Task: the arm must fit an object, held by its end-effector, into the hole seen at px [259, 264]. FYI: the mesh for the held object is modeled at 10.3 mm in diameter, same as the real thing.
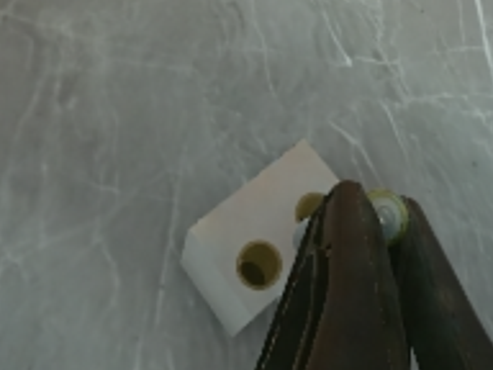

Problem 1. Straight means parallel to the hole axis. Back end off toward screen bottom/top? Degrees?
Toward screen bottom, 5.8°

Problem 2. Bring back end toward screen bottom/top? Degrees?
Toward screen top, 5.8°

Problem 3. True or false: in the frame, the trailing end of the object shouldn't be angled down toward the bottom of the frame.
True

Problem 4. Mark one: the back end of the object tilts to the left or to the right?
right

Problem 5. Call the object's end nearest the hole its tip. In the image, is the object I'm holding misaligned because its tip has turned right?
No

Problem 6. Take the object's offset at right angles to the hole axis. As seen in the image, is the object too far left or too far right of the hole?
Too far right
